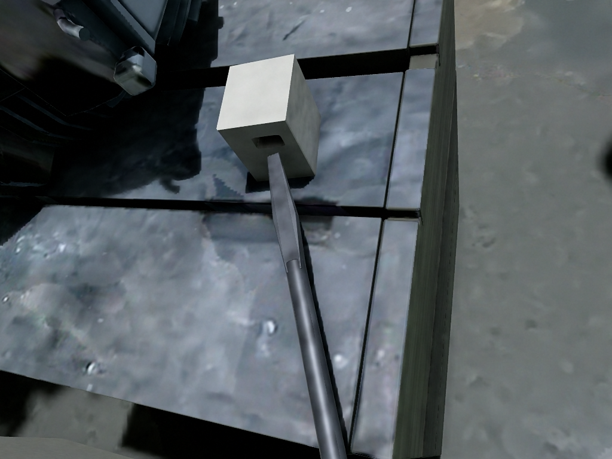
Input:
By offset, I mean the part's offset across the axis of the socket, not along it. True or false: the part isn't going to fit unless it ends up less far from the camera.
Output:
True
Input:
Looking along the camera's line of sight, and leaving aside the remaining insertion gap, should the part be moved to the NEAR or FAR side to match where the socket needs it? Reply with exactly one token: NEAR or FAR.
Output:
NEAR
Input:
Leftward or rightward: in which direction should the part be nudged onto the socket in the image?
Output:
Leftward
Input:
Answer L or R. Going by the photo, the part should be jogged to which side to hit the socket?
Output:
L
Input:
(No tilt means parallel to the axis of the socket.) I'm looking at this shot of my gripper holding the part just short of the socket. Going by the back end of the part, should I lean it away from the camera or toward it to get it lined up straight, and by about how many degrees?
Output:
Away from the camera, 8°
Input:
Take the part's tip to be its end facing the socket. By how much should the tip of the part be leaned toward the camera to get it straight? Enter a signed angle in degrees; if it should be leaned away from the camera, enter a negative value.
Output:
8°
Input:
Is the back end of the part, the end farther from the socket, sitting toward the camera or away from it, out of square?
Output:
Toward the camera
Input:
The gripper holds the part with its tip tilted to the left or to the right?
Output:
The tip is tilted to the left.
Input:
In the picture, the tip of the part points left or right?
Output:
left
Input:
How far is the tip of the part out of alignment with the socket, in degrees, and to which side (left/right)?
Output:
15 degrees, left
